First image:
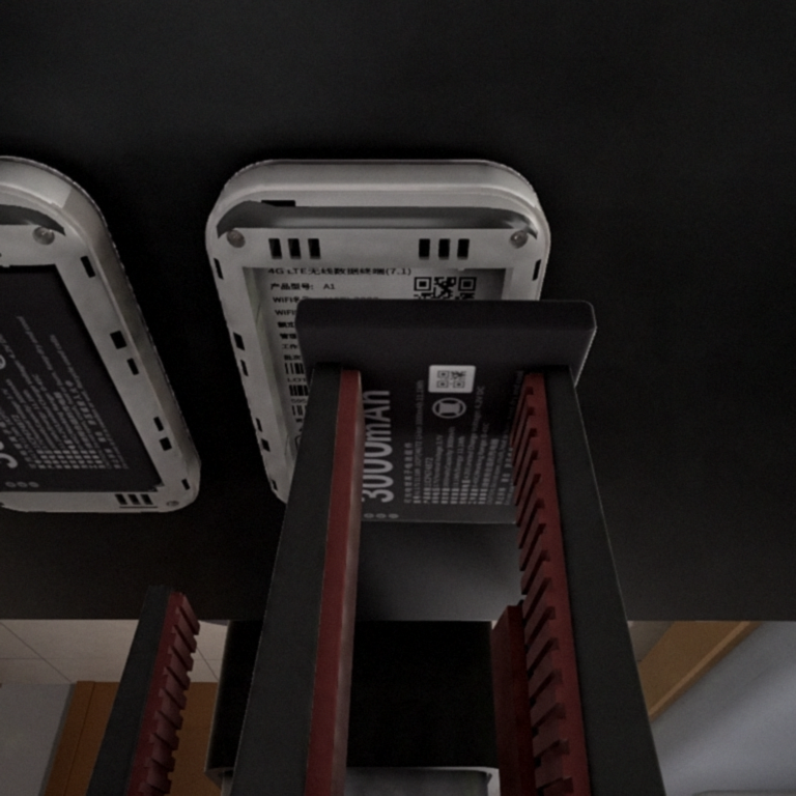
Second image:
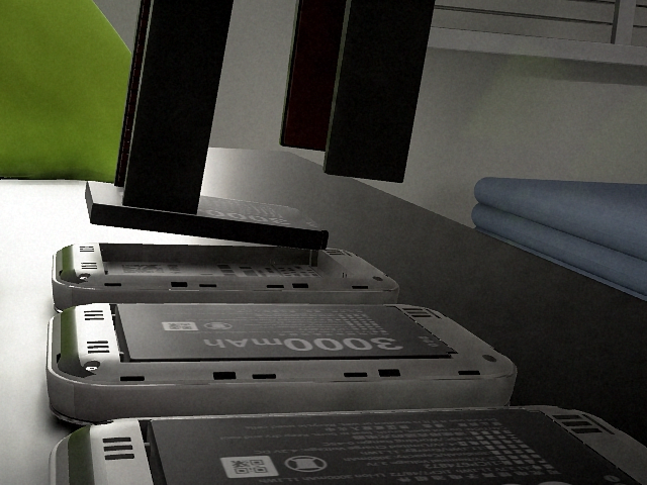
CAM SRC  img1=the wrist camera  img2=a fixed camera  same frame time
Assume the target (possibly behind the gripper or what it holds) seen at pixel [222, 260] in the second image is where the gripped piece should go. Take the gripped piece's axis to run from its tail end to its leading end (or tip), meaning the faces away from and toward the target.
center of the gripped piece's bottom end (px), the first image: (435, 420)
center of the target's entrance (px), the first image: (381, 400)
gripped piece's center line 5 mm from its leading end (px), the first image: (435, 440)
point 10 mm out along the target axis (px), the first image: (380, 436)
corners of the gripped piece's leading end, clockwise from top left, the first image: (296, 295), (593, 298), (525, 500), (335, 497)
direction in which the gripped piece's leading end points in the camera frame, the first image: [0.02, -0.83, 0.56]
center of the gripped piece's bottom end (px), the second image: (202, 224)
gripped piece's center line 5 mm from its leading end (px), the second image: (204, 210)
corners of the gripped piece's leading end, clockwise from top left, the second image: (84, 198), (292, 224), (328, 253), (89, 225)
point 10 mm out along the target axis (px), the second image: (224, 230)
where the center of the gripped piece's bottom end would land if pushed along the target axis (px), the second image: (200, 252)
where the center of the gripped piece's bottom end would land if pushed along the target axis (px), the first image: (434, 385)

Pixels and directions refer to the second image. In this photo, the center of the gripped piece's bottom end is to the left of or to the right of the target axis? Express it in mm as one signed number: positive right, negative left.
-7.4

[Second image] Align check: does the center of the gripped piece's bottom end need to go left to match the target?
no

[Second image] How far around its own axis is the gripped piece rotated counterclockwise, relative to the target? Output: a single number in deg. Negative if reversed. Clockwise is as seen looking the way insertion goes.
1

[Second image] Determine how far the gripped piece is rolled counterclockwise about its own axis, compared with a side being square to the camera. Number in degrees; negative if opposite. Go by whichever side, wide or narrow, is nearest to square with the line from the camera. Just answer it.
10

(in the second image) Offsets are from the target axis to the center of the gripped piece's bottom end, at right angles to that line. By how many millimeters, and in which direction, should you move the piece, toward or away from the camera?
10.6 mm toward the camera

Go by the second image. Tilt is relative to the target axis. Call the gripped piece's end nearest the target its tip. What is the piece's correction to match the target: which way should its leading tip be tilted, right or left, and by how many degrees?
Right, 6 degrees
